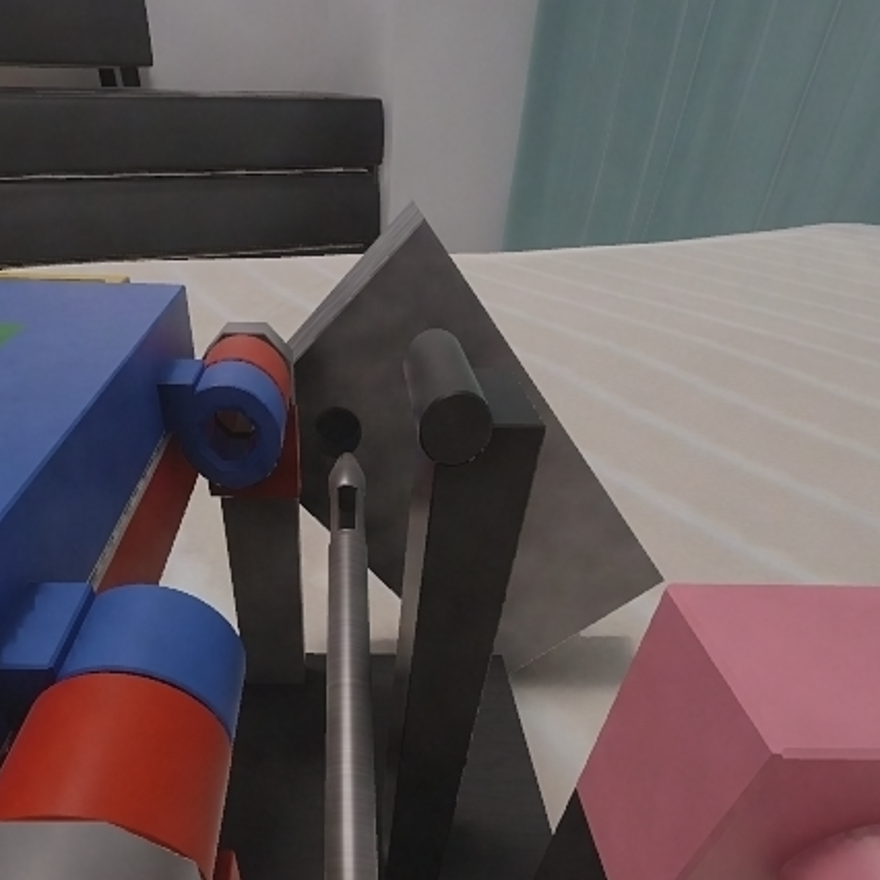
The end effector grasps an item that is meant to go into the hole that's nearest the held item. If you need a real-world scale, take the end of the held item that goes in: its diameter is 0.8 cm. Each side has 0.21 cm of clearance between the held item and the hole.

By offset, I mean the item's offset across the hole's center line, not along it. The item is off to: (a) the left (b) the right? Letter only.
b
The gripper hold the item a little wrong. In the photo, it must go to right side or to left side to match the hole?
Left side
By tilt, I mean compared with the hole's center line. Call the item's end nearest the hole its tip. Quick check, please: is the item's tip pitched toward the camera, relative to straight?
Yes
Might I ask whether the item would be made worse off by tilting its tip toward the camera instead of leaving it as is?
Yes
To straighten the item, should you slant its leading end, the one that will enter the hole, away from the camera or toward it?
away
